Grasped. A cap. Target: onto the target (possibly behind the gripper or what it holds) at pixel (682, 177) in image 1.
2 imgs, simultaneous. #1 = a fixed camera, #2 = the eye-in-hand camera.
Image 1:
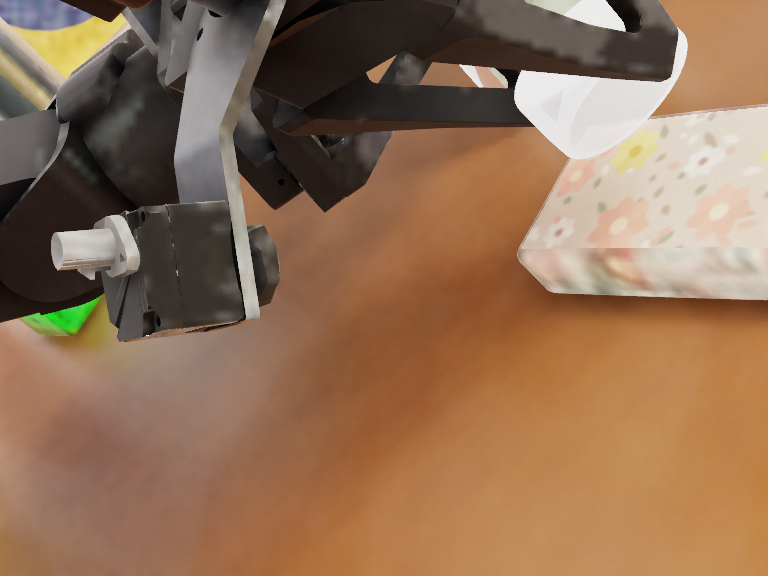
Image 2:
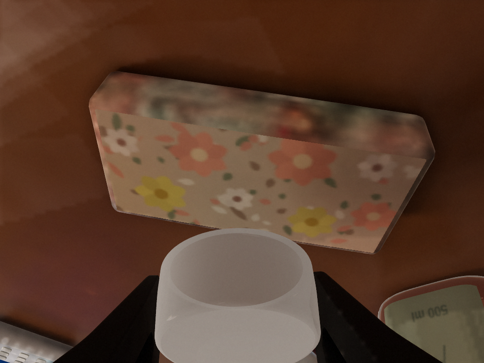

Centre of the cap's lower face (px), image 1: [623, 94]
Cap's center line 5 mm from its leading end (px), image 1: [610, 82]
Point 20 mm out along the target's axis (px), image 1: [643, 131]
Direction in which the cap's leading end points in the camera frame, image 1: [0.74, 0.57, 0.36]
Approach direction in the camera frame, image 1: [0.64, 0.59, 0.49]
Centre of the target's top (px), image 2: [250, 190]
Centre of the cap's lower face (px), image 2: [236, 274]
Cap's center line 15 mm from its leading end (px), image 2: [237, 323]
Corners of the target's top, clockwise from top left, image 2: [89, 105], [435, 155], [377, 256], [115, 216]
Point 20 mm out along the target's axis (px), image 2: [243, 236]
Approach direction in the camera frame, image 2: [0.13, -0.70, 0.71]
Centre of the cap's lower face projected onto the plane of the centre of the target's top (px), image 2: [249, 195]
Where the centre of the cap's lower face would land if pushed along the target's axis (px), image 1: [686, 170]
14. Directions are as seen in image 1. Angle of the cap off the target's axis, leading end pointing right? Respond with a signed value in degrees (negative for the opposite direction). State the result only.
+7
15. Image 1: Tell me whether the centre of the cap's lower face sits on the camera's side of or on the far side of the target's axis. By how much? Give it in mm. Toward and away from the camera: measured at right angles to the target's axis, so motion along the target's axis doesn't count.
1.4 mm to the far side
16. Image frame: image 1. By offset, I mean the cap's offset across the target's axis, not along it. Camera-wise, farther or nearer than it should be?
Farther
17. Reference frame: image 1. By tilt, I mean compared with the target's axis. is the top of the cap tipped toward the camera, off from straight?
no
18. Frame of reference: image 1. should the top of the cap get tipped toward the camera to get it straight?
yes
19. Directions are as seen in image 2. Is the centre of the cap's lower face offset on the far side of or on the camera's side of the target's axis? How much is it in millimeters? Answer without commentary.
2.5 mm to the far side
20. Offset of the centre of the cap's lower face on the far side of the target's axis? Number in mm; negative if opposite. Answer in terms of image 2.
+2.5
